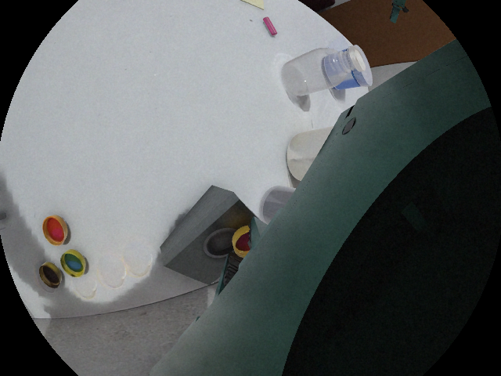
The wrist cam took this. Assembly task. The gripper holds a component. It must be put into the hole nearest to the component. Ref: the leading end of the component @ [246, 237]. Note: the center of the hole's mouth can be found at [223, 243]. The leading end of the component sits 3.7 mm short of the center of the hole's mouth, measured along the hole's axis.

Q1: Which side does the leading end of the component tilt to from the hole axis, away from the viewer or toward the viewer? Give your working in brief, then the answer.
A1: If it were straight, the component would be seen about 49° from end-on
It's seen about 38° from end-on
Its back end leans 49 - 38 = 11° toward the viewer, so its leading end points away from the viewer
Answer: away
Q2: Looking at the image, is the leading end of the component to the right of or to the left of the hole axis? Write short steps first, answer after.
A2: Leading end at [246, 237], hole at [223, 243]
Gap along the axis ≈ 3.7 mm
Pushed straight in, it lands at [244, 235]
Its miss has a component of 23.0 px to the right
Scale that way ≈ 1.2 px/mm
Offset = 23.0 / 1.2 = 19.2 mm
Answer: right
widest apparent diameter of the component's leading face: 30 px
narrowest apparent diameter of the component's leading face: 24 px
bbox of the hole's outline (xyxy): [206, 230, 238, 255]
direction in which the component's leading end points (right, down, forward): [-0.33, -0.28, 0.90]
